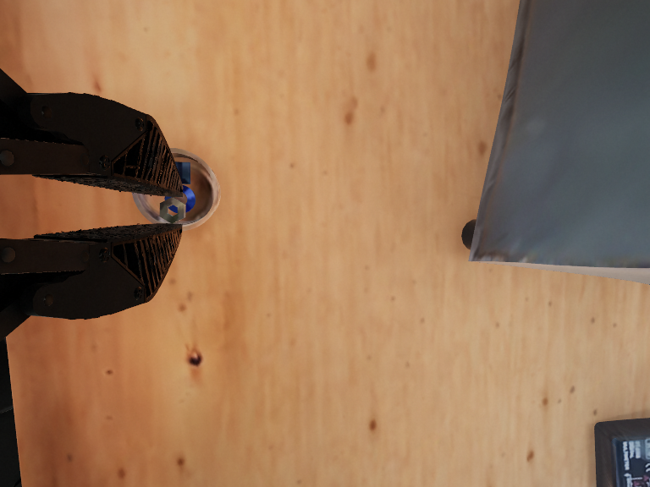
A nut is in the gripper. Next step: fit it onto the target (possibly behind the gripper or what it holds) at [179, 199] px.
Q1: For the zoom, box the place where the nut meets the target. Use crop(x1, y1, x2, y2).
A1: crop(140, 150, 240, 250)
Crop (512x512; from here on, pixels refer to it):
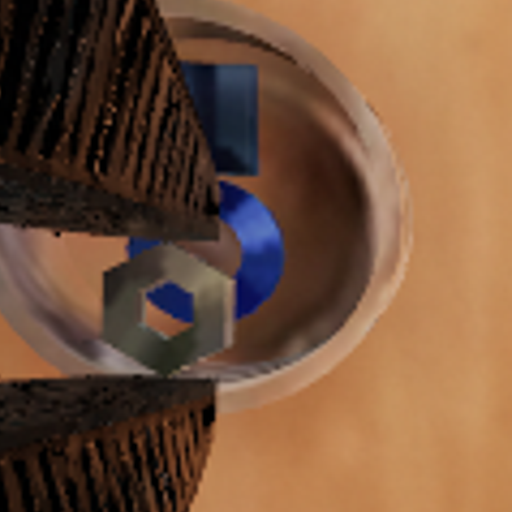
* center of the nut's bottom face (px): (174, 309)
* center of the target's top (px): (204, 251)
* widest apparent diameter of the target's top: 155 px
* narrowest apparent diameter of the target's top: 146 px
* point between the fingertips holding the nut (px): (172, 308)
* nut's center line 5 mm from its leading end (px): (164, 309)
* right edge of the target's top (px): (281, 251)
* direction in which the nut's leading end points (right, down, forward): [-0.19, -0.08, 0.98]
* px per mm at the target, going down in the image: 9.3
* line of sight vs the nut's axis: 10°

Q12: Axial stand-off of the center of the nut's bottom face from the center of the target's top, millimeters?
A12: Hard to tell when looking along the axis: probably 4 to 28 mm. A look from the side would help.
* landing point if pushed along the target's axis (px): (210, 308)

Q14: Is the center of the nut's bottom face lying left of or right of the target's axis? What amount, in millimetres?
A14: 0 mm

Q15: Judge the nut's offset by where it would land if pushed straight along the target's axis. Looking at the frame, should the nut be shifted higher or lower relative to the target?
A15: Higher

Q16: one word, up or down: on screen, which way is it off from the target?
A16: down
